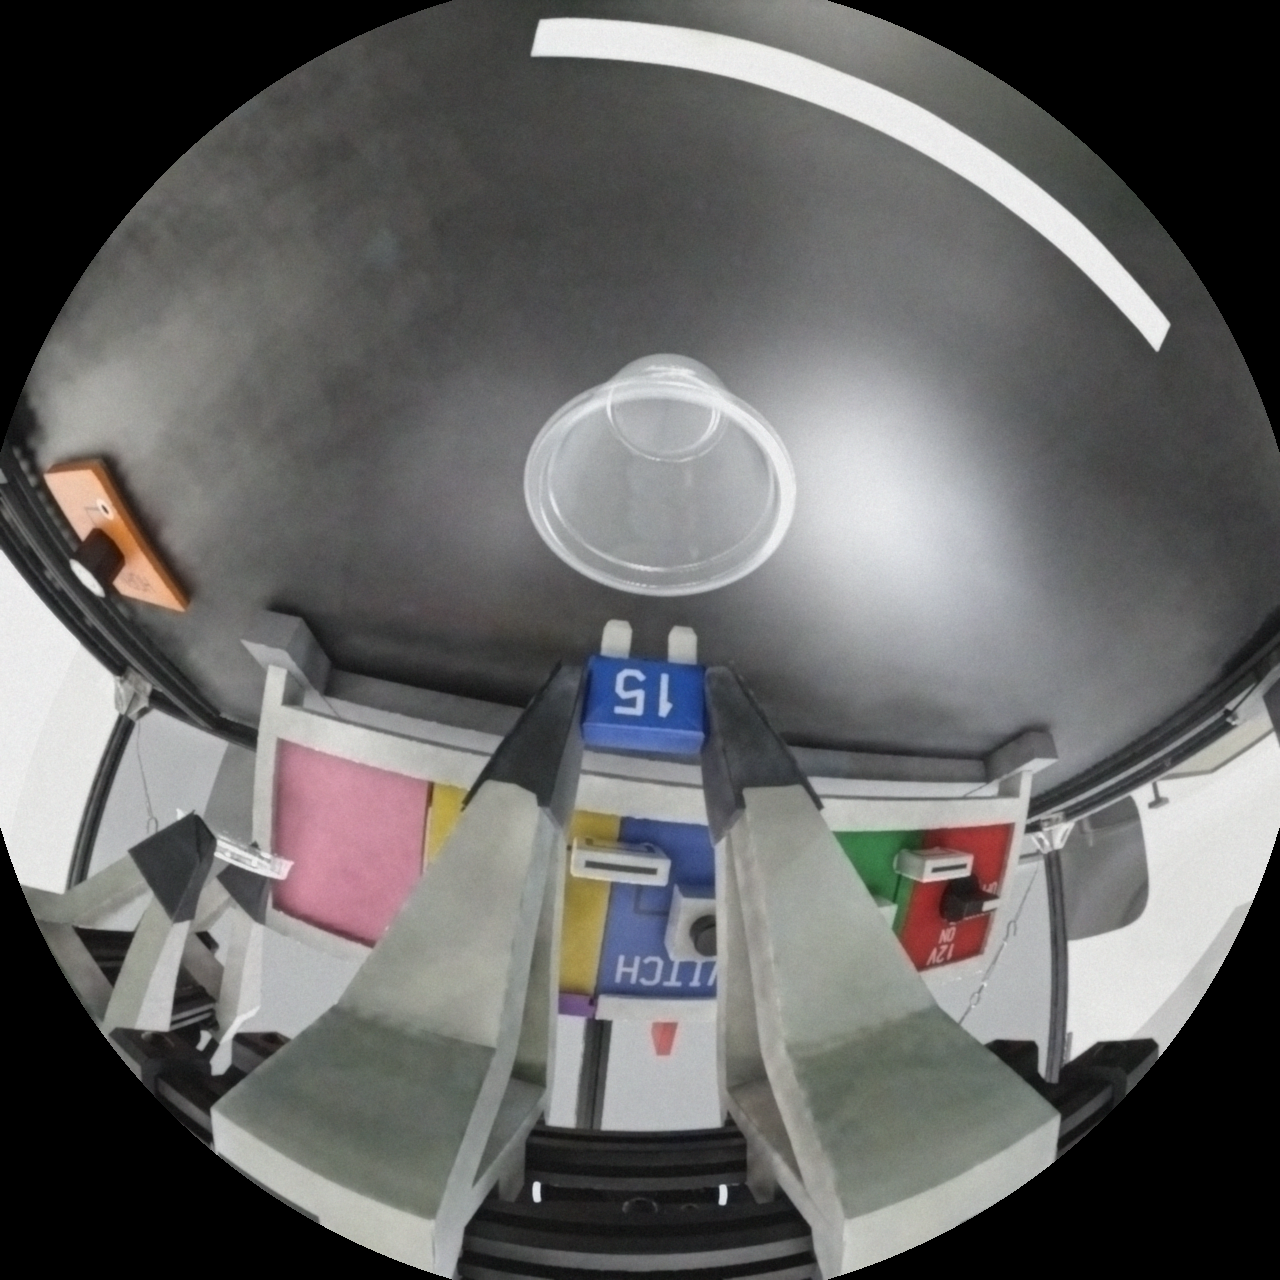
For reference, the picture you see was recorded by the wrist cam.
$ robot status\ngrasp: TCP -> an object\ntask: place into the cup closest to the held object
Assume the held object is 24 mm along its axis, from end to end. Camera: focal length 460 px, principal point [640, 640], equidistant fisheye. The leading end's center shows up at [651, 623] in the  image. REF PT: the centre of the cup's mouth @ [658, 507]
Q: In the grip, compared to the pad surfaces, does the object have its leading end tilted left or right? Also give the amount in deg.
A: Right, 3 deg

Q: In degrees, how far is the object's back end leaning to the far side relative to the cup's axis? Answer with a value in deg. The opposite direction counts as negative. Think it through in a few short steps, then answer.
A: If it were straight, the object would be seen about 53° from end-on
It's seen about 53° from end-on
Its back end leans 53 - 53 = 0°
So: 0

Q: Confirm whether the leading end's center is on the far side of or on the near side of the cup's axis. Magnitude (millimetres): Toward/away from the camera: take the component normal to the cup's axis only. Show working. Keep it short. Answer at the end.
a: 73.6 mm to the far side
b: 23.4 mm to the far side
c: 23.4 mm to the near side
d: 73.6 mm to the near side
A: Leading end at [651, 623], cup at [658, 507]
Gap along the axis ≈ 5.2 mm
Pushed straight in, it lands at [653, 602]
Its miss has a component of 94.4 px to the far side
Scale that way ≈ 4.04 px/mm
Offset = 94.4 / 4.04 = 23.4 mm
So: b

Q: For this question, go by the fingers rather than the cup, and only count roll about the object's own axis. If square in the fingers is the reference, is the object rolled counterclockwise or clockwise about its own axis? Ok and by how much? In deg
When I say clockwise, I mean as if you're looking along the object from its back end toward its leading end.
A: Clockwise, 3 deg

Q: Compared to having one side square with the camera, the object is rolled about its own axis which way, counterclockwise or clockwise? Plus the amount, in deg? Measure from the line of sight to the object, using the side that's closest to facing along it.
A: Clockwise, 2 deg

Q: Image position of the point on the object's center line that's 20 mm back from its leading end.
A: [643, 720]

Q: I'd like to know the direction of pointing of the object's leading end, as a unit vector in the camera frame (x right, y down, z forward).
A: [0.08, -0.81, 0.58]

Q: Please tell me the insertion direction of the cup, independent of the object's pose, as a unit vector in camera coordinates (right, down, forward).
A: [0.08, -0.81, 0.58]

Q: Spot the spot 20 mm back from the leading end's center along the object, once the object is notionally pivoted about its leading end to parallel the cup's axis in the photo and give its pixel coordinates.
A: [642, 720]
